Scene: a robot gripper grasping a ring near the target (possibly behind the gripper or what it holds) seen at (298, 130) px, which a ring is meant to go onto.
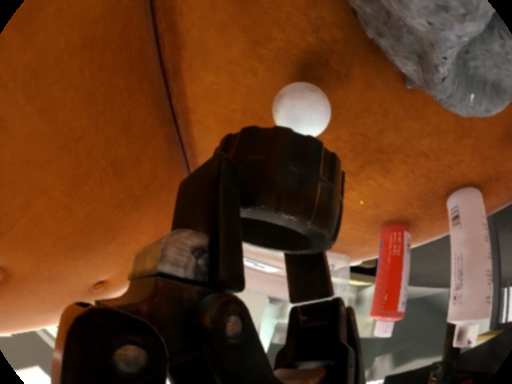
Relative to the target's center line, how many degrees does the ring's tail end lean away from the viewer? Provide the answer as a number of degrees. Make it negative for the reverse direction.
0

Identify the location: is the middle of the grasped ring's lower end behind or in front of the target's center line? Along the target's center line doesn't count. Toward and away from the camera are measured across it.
In front

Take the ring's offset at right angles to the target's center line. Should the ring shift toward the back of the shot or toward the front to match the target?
Toward the back

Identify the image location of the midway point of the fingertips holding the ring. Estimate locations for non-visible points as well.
[263, 201]

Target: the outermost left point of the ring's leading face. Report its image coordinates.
[216, 159]

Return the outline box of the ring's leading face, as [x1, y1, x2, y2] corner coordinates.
[215, 123, 345, 202]

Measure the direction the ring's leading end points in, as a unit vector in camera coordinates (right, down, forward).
[0.24, -0.87, 0.44]

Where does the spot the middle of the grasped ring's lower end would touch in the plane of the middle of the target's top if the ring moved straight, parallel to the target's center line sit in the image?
[289, 122]
